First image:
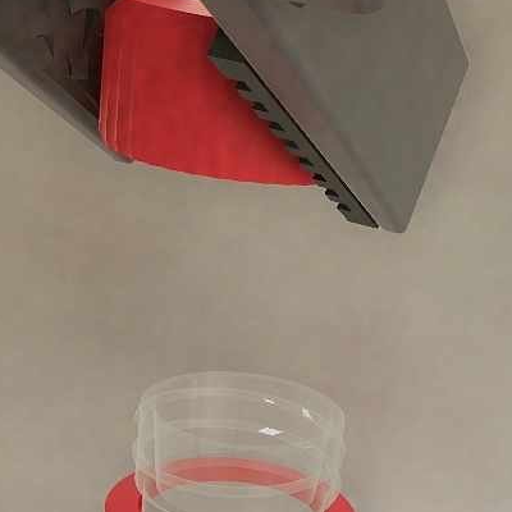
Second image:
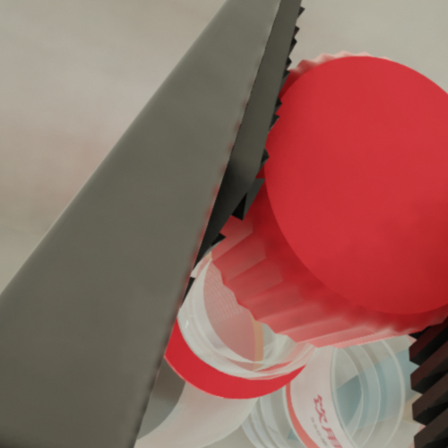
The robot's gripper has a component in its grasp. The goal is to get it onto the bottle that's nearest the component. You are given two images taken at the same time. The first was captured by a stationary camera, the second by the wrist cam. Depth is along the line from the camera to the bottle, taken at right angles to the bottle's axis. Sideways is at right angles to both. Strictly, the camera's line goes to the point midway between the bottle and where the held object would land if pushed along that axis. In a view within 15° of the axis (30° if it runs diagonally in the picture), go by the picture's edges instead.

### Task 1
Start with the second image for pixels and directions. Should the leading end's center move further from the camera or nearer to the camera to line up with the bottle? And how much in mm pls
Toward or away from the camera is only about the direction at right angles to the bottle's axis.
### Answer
2.8 mm further

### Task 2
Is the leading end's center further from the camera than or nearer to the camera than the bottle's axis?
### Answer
nearer

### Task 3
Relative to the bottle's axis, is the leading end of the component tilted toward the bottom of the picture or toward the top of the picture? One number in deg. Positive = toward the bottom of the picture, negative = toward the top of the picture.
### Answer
1

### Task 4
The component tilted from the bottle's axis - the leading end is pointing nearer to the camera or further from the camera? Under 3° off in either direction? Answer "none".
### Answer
none
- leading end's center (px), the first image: (231, 156)
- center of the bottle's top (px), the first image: (244, 408)
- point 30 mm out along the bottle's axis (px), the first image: (269, 170)
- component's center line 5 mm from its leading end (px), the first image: (235, 113)
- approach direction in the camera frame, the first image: [-0.16, 0.92, 0.35]
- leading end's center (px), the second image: (321, 222)
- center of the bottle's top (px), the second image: (270, 293)
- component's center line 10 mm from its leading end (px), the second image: (361, 197)
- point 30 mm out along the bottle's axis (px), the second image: (359, 254)
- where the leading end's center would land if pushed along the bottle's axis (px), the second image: (240, 269)
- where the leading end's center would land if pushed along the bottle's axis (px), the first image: (209, 392)

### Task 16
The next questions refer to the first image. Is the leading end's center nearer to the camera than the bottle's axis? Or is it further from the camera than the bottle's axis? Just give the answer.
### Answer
further

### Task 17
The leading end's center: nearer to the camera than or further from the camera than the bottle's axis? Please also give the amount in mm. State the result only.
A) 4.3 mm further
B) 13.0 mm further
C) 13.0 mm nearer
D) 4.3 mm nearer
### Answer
A

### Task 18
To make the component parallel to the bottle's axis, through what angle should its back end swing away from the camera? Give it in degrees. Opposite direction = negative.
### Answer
-1
